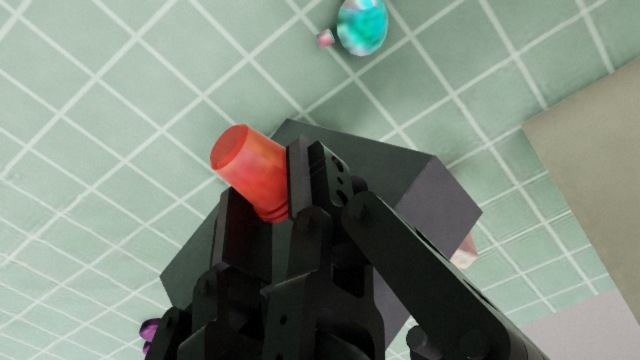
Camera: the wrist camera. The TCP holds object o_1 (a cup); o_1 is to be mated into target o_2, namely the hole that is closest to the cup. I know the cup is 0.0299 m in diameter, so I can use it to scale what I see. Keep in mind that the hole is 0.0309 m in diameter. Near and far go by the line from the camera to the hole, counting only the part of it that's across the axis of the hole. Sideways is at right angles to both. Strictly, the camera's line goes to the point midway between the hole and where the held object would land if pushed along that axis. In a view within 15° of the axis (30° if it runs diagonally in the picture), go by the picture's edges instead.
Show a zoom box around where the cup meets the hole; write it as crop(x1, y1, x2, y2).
crop(200, 70, 420, 290)
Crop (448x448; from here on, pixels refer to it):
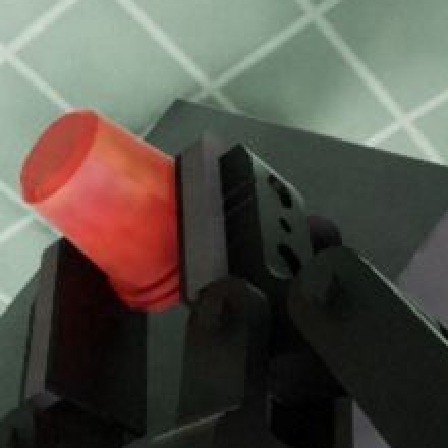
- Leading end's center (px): (177, 242)
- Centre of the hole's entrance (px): (281, 275)
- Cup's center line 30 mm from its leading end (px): (58, 155)
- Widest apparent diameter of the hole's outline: 149 px
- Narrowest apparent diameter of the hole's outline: 84 px
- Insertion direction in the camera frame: [0.64, 0.58, 0.51]
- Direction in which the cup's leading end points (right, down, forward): [0.64, 0.51, 0.57]
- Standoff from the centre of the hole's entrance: 25 mm
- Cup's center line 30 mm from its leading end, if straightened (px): (61, 143)
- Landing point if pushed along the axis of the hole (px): (258, 311)
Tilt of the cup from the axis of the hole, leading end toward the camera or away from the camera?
Away
